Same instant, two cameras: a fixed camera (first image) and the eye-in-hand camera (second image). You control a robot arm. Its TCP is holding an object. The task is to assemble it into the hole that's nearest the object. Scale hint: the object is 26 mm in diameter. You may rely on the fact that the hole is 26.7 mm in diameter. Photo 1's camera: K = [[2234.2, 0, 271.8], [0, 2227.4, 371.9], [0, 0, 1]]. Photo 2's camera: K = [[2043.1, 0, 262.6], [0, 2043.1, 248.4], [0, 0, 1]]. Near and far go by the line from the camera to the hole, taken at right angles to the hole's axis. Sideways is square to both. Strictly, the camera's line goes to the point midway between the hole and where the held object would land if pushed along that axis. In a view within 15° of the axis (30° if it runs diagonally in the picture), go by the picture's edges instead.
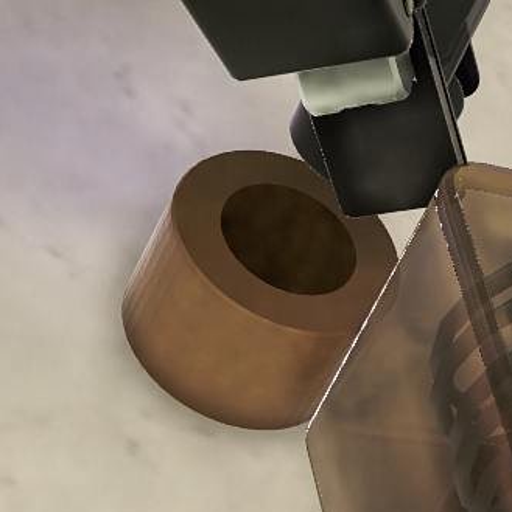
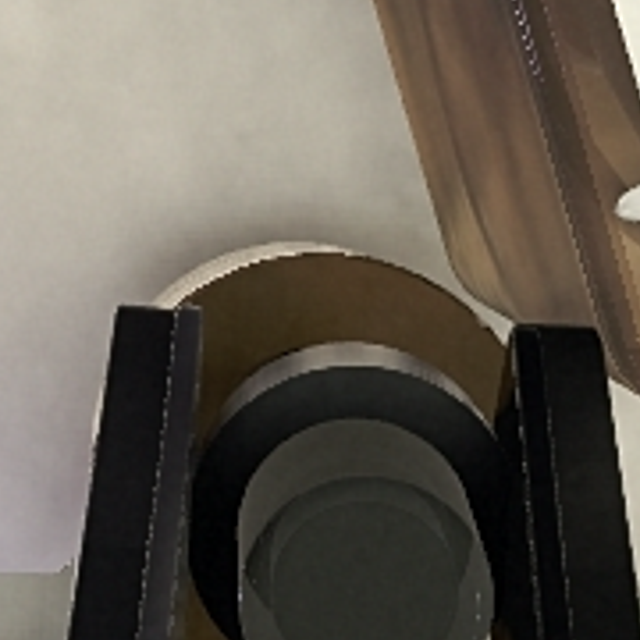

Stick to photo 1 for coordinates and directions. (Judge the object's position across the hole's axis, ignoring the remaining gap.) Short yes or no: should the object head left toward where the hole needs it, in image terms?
Yes
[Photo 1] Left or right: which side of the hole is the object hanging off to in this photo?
right
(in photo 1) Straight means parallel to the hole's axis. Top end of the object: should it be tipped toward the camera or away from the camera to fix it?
toward
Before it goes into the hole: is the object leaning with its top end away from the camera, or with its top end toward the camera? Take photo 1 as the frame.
away
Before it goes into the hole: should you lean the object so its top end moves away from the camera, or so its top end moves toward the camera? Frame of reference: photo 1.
toward
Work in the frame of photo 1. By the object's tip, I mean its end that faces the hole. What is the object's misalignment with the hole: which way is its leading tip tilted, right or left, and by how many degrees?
Right, 3 degrees
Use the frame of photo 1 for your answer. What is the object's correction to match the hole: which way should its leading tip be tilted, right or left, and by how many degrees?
Left, 3 degrees
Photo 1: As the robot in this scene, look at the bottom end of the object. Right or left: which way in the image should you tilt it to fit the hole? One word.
left
